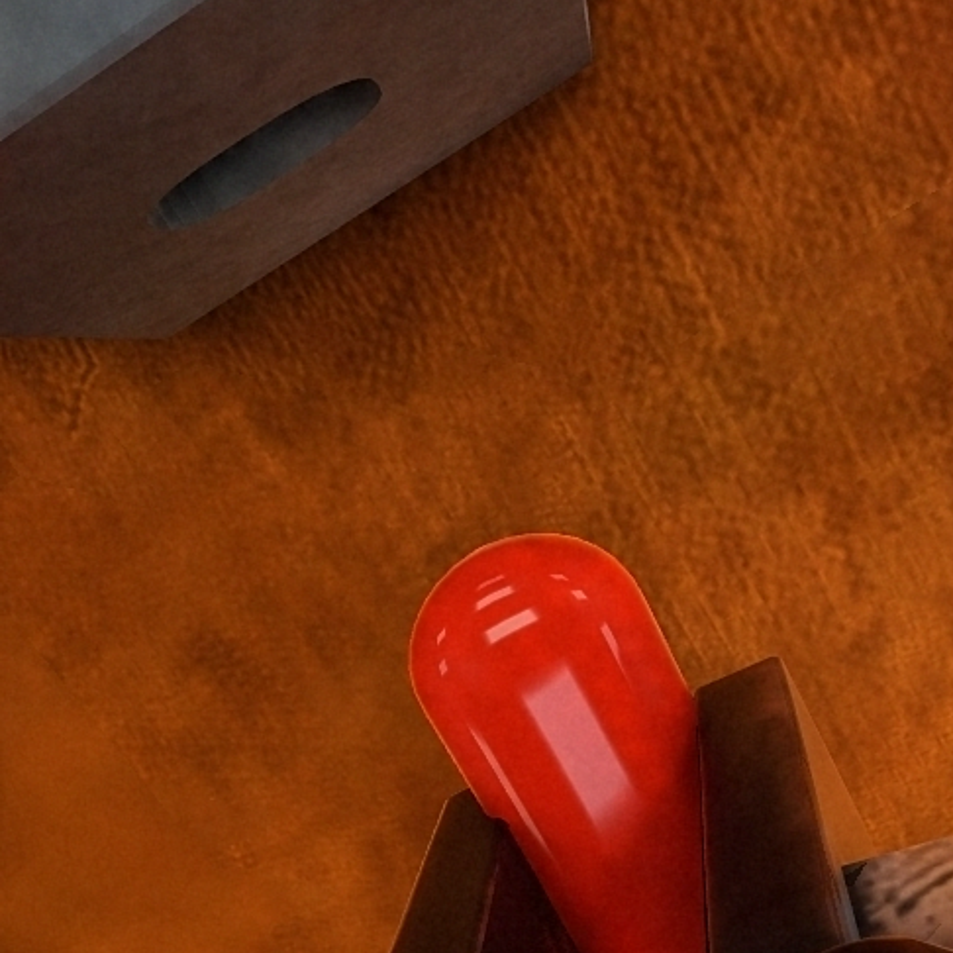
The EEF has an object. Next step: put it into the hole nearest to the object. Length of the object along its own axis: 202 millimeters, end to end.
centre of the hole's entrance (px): (266, 156)
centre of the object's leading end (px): (479, 550)
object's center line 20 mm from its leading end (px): (605, 783)
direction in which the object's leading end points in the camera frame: [-0.45, -0.87, -0.21]
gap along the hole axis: 31.2 mm
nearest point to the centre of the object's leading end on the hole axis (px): (500, 529)
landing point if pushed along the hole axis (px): (224, 149)

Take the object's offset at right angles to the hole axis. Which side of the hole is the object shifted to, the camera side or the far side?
The camera side, 5.7 mm.

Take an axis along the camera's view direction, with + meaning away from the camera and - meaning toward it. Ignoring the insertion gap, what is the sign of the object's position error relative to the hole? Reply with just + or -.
-

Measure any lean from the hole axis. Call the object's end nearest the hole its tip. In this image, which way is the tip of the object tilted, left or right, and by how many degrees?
Right, 4 degrees

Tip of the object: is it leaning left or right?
Right.

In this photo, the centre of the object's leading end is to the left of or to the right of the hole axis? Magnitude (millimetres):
2.1 mm left

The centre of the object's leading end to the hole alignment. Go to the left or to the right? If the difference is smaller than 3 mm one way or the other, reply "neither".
neither
